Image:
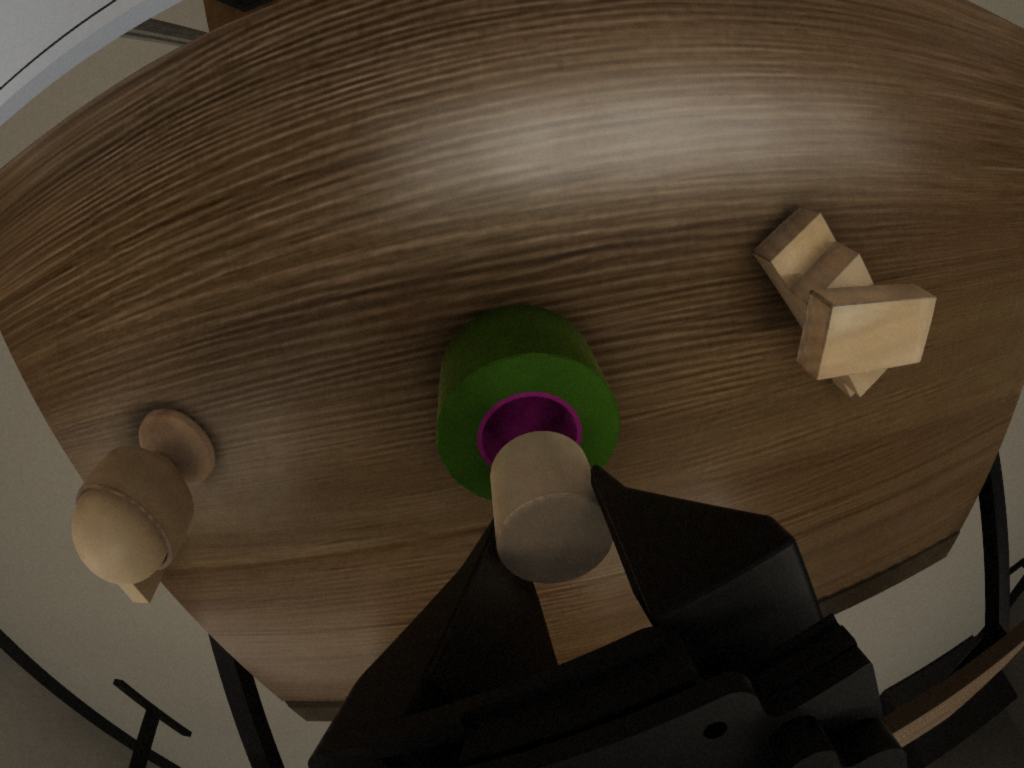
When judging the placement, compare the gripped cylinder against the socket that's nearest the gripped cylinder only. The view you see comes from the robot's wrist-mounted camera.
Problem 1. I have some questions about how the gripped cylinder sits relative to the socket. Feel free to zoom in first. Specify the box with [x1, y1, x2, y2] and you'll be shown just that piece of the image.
[390, 360, 680, 650]
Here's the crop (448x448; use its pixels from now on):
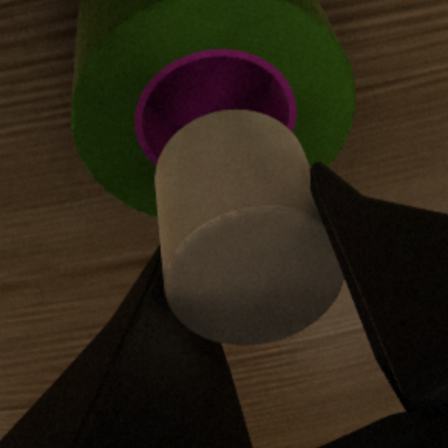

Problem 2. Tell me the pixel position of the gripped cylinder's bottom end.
[231, 176]

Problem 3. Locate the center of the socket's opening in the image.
[216, 120]

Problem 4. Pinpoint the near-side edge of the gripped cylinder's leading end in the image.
[217, 109]

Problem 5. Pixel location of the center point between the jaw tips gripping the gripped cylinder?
[260, 229]

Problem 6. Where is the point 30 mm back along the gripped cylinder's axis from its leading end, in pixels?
[255, 281]

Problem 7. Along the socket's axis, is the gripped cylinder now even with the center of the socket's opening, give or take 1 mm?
no

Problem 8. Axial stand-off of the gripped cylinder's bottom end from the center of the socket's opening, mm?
17.4 mm

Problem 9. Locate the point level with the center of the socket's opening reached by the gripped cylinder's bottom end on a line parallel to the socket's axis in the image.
[219, 122]

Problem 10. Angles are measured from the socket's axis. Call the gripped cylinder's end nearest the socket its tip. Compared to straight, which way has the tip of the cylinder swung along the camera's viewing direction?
Away from the camera

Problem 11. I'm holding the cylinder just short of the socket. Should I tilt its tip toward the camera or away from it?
Toward the camera.
